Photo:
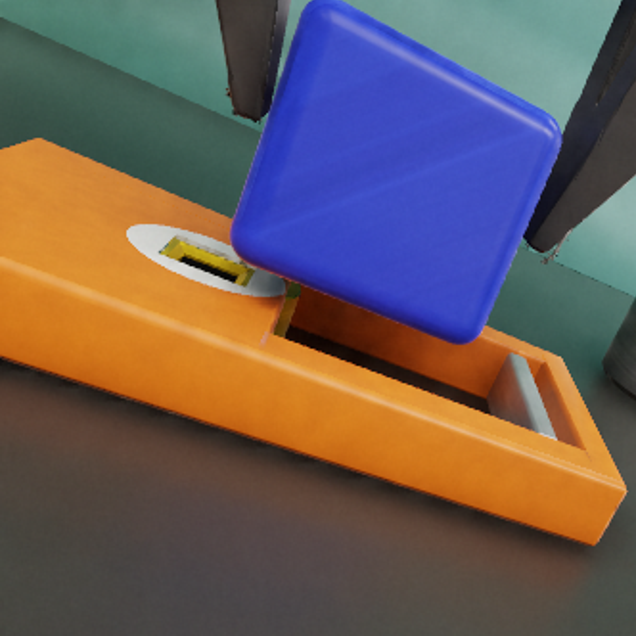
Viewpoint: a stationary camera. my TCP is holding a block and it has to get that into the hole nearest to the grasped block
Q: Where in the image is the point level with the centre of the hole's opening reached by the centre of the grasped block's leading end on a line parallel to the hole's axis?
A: (345, 312)
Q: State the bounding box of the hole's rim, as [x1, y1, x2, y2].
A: [267, 258, 584, 449]
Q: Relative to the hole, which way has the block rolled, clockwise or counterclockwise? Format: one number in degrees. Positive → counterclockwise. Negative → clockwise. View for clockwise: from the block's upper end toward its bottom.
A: 0
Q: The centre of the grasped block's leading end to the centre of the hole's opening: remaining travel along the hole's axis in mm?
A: 5.3 mm
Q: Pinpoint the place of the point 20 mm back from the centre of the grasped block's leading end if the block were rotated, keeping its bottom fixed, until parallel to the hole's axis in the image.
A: (397, 181)
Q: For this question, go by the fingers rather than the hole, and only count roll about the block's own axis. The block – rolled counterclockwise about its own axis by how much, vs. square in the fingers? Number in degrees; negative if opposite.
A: -1
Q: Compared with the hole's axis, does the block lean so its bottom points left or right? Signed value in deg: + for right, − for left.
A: 1
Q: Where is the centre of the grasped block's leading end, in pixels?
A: (356, 286)
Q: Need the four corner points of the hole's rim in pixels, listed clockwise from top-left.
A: (298, 258), (545, 360), (584, 449), (267, 331)
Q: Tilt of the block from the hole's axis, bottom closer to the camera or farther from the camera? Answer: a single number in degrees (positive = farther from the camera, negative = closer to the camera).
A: -4
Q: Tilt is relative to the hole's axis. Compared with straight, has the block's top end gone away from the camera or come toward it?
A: Away
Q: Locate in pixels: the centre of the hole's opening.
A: (434, 349)
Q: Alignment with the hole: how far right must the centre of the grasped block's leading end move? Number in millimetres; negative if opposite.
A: 17.0
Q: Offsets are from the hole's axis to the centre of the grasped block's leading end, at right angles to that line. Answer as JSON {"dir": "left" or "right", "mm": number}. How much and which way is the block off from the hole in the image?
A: {"dir": "left", "mm": 17.0}
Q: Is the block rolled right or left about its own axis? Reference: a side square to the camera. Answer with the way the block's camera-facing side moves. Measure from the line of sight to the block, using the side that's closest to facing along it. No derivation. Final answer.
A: right
